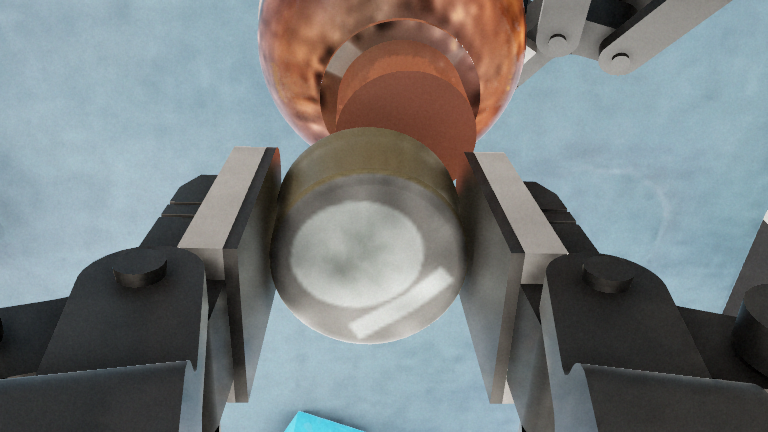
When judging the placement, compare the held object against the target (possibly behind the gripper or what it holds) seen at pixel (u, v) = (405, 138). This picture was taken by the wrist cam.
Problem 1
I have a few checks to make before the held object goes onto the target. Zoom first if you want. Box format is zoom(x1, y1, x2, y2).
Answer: zoom(80, 0, 500, 420)
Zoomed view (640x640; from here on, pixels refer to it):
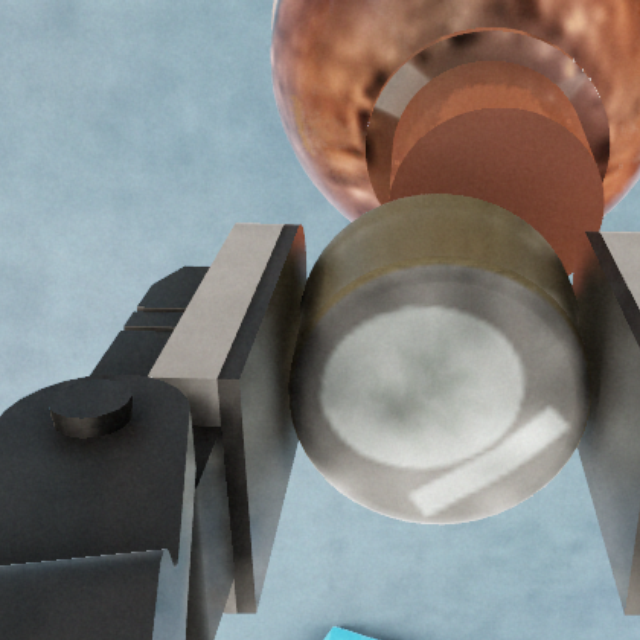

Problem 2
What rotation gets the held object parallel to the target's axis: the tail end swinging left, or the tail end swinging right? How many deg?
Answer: 1° left

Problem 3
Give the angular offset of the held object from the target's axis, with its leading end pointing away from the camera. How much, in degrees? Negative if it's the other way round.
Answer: 7

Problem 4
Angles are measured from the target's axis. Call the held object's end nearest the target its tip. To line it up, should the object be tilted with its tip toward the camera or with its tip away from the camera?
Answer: Tilt it 7° with its tip toward the camera.

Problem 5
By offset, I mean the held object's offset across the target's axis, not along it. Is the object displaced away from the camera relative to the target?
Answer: Yes

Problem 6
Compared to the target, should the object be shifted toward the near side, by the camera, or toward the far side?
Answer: Toward the near side, 8 mm.

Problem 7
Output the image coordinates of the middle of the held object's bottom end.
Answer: (438, 325)

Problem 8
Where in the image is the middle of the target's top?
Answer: (496, 211)

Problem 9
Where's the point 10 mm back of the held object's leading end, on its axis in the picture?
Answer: (440, 366)

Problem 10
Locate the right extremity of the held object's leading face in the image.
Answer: (575, 312)

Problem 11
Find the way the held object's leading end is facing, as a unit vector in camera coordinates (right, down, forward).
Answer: [-0.04, -0.43, 0.90]

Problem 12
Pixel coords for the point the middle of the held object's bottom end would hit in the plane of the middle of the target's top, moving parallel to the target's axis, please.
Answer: (437, 280)

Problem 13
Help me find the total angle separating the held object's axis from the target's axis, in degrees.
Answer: 7
